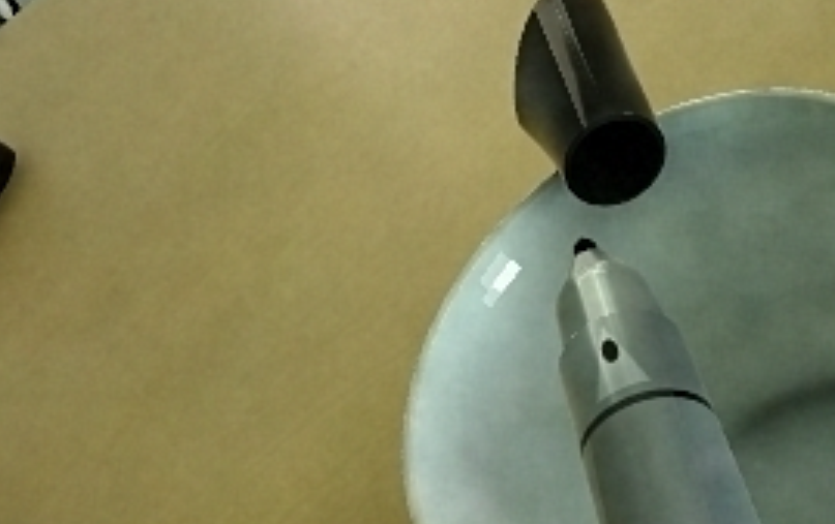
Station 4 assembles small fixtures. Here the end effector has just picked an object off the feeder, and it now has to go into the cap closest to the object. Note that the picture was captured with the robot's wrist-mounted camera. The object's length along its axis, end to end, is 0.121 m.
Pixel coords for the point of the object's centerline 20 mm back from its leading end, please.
(614, 337)
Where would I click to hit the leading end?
(580, 235)
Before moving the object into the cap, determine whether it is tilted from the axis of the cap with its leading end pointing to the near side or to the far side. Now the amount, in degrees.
5° to the far side
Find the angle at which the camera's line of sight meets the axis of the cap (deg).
39
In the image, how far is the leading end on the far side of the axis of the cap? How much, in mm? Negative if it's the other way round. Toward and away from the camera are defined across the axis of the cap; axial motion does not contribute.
-8.0
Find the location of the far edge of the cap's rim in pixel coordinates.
(628, 196)
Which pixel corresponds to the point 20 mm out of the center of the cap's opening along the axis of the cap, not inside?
(655, 250)
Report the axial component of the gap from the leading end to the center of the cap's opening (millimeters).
20.3
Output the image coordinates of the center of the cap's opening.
(615, 162)
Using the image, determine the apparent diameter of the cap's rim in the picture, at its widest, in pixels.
94
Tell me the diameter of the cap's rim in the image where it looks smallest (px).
75
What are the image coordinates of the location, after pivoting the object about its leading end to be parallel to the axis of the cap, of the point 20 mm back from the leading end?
(622, 344)
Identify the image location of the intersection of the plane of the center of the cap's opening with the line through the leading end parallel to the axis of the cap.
(544, 143)
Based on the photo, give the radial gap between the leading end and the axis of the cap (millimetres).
11.7
